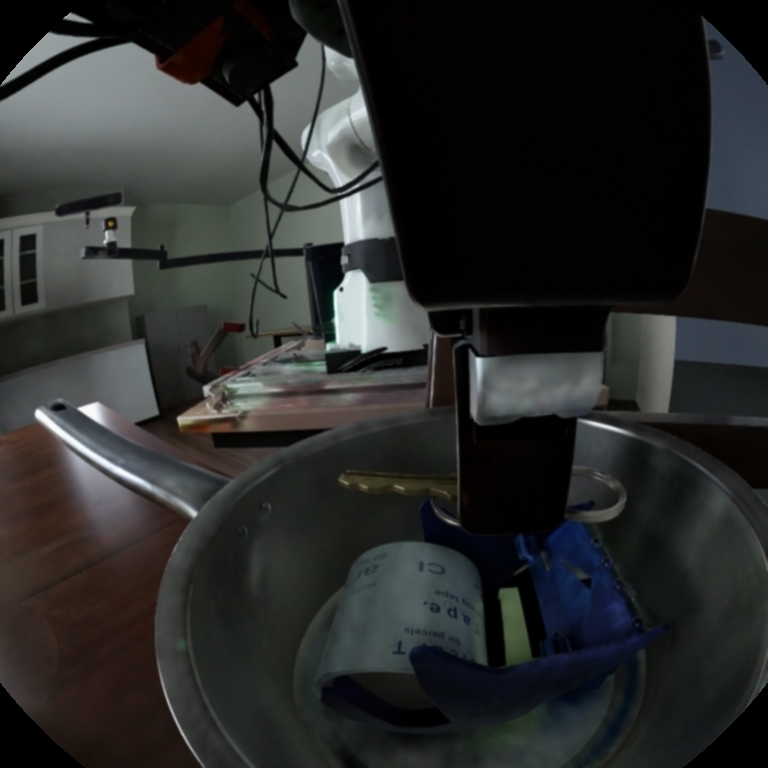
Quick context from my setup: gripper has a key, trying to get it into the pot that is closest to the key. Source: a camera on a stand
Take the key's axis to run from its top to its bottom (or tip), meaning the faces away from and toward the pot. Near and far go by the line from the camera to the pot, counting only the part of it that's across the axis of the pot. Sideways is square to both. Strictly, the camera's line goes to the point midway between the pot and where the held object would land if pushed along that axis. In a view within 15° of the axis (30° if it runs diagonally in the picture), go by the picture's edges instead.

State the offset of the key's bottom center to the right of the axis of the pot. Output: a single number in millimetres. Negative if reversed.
9.3
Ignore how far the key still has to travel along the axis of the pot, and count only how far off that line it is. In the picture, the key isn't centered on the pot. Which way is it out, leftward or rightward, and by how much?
Rightward, 9.3 mm
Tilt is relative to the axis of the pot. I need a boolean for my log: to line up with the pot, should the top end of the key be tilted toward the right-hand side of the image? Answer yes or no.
no
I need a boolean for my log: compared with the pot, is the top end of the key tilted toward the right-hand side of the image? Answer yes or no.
yes
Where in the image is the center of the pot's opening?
(493, 503)
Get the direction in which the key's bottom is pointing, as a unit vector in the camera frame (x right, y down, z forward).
[0.04, 0.97, 0.24]
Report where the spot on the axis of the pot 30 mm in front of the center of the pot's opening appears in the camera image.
(496, 380)
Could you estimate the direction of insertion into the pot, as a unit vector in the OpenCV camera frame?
[0.10, 0.97, 0.24]
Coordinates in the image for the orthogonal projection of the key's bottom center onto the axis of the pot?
(493, 499)
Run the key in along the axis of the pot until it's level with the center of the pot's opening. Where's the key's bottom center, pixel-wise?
(531, 505)
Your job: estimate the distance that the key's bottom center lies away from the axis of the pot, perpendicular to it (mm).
9.3
